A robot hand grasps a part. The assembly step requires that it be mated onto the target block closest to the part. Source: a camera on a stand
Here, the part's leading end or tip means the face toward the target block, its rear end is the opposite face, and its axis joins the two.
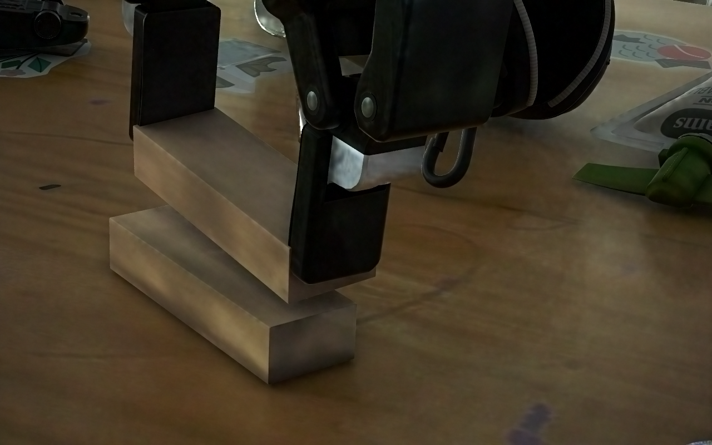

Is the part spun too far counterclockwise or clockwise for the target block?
Clockwise
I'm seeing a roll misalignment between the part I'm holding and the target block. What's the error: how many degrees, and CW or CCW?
1.6° CW
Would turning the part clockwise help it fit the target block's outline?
No.
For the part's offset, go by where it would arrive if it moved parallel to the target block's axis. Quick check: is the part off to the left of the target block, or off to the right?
It's off to the right.
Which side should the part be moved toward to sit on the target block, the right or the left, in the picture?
left
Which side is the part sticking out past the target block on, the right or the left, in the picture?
right
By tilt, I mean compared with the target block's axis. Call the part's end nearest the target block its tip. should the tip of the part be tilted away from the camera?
no
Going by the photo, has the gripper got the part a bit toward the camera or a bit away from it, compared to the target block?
A bit away from the camera, 6.8 mm.
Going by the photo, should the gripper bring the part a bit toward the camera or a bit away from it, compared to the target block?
A bit toward the camera, 6.8 mm.
